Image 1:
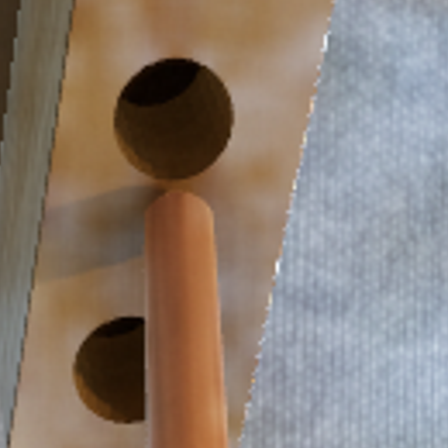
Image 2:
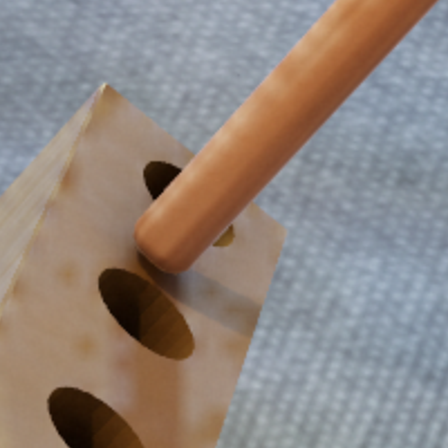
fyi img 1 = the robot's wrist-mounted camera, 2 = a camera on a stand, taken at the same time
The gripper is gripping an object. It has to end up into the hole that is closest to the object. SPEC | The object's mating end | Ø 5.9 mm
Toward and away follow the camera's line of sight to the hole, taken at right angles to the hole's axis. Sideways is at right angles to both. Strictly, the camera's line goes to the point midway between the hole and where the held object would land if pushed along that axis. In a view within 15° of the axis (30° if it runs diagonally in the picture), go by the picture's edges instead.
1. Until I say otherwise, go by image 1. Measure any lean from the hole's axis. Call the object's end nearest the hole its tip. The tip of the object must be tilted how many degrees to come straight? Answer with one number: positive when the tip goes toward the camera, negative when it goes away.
-13°
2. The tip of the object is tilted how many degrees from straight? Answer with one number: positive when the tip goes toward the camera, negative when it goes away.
+13°
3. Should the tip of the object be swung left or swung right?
It should be swung left.
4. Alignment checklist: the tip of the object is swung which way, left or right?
right
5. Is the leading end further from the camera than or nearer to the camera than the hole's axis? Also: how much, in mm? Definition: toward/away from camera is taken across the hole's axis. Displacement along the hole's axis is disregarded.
6.9 mm further
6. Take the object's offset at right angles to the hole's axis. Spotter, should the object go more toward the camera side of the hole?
Yes
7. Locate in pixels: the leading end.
(178, 212)
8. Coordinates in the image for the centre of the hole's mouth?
(173, 120)
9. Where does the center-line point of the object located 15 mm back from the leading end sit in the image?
(183, 331)
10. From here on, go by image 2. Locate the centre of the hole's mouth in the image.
(146, 313)
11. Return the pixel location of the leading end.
(151, 258)
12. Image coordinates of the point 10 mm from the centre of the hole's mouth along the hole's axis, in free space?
(225, 229)
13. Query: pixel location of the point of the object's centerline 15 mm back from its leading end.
(276, 121)
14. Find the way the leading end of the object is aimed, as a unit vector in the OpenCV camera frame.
[-0.67, 0.73, 0.15]
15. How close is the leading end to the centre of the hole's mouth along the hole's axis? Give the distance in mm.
0.7 mm
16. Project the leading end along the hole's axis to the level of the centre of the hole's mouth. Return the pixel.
(145, 263)
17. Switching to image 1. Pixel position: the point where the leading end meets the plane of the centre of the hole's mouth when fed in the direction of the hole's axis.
(177, 209)
